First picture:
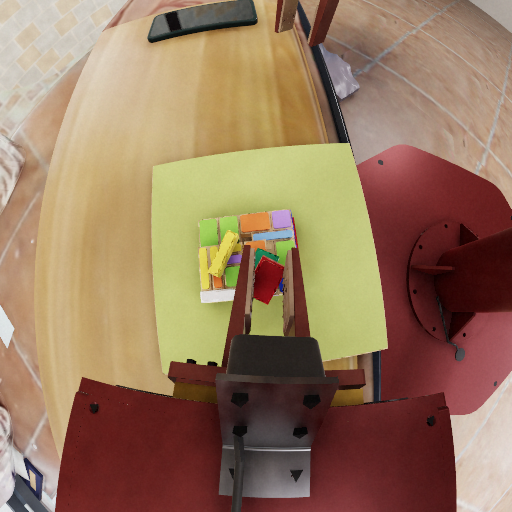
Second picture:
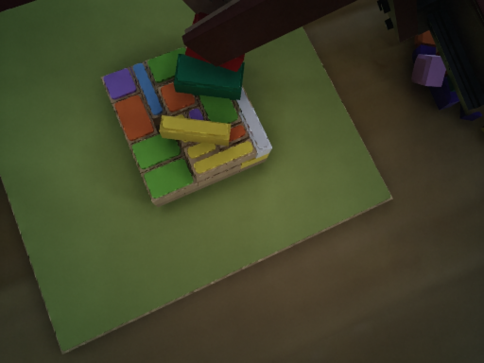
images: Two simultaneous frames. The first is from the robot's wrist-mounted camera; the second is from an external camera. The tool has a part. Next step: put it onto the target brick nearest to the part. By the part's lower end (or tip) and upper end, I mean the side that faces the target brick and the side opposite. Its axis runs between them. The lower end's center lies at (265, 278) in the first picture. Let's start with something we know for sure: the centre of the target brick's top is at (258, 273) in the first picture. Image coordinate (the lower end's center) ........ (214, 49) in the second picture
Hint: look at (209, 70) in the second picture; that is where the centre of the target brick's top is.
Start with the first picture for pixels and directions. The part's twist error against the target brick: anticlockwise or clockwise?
The twist error is clockwise.
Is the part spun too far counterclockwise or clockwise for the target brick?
Clockwise
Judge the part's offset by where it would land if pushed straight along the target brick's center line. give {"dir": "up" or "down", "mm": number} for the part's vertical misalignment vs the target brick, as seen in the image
{"dir": "down", "mm": 4}
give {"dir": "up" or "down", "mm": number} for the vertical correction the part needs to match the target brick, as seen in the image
{"dir": "up", "mm": 4}
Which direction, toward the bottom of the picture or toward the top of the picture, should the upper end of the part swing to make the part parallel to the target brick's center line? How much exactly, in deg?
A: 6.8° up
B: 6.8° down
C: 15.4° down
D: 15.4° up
D
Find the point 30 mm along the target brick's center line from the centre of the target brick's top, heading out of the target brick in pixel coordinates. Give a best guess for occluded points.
(256, 267)
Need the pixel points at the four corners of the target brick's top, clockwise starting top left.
(258, 248), (277, 257), (259, 299), (239, 290)
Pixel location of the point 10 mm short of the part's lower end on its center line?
(265, 281)
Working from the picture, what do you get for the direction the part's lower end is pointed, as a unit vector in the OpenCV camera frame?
[0.03, -0.09, 1.00]
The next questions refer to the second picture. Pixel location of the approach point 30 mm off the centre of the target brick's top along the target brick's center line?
(208, 32)
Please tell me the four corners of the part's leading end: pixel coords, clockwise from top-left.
(191, 25), (242, 43), (237, 72), (184, 55)
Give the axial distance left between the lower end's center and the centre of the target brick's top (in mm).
10 mm
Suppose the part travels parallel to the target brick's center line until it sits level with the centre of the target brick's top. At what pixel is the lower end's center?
(214, 60)
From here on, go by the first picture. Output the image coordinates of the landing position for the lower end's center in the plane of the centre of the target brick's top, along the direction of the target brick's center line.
(265, 279)
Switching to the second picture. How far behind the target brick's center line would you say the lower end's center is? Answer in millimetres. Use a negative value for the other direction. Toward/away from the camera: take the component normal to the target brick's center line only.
5
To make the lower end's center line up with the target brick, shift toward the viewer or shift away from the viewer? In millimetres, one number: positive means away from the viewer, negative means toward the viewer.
-5
